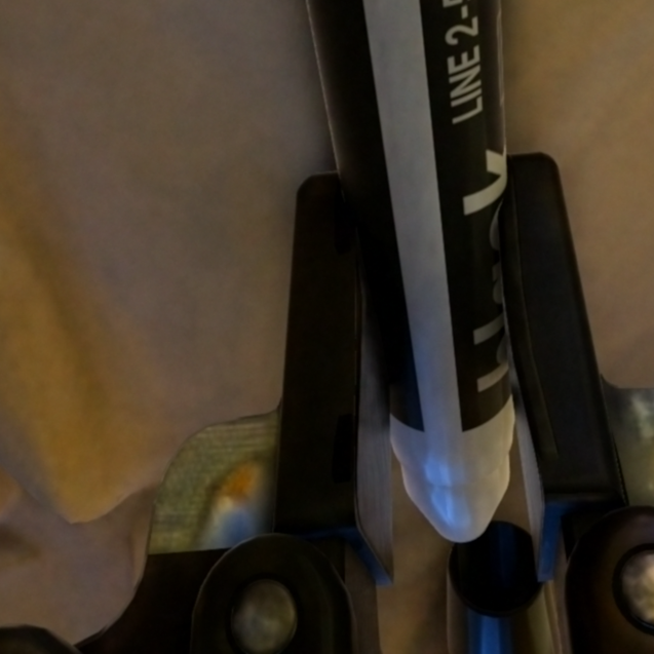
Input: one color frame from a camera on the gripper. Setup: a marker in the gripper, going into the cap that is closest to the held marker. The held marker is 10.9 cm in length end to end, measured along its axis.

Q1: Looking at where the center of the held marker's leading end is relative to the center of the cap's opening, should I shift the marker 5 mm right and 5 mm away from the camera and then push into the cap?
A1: Yes. It's already straight, so go ahead.
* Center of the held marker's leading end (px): (460, 515)
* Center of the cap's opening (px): (496, 564)
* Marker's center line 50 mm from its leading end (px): (430, 243)
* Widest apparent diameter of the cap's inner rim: 93 px
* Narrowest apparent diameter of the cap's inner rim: 87 px
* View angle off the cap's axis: 31°
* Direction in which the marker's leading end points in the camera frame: [0.11, 0.84, 0.53]
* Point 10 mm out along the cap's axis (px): (493, 527)
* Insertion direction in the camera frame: [0.11, 0.85, 0.52]
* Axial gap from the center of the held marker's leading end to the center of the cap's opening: 21 mm
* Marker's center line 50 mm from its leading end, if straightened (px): (428, 240)
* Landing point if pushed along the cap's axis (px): (470, 599)
